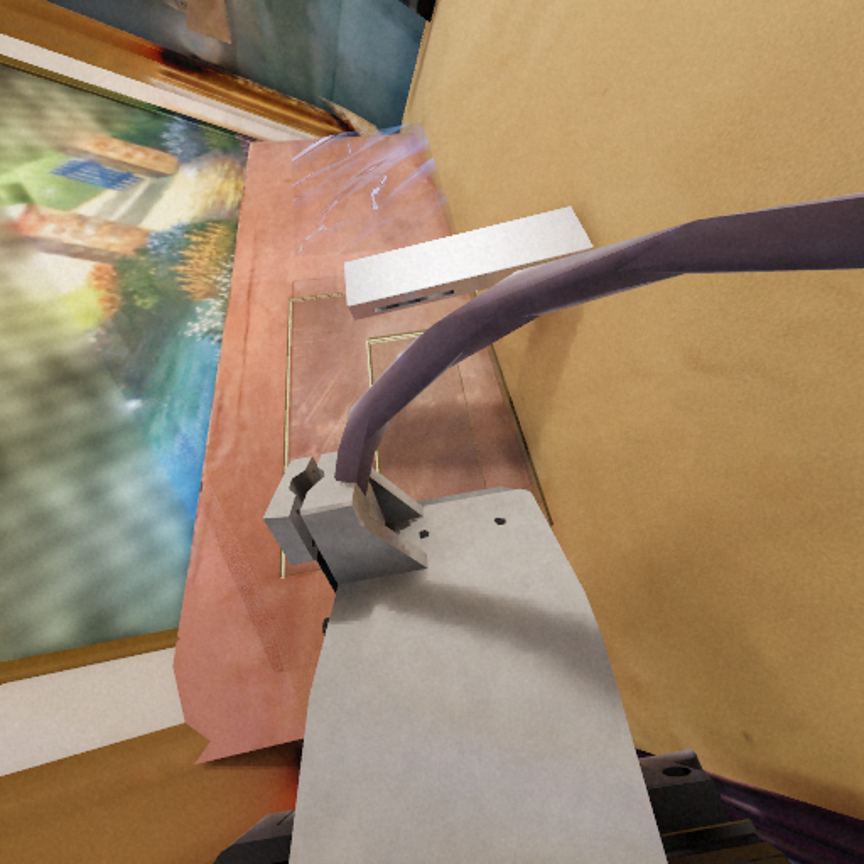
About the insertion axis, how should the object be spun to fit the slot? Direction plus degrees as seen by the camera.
CCW 4°

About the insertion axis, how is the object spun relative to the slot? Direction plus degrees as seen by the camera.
CW 4°

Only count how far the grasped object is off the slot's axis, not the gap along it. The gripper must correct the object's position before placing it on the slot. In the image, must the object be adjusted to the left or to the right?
To the right

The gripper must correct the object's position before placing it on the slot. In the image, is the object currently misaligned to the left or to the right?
To the left

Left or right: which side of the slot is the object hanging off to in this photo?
left

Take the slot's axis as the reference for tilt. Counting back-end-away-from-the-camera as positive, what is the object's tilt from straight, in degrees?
2 degrees
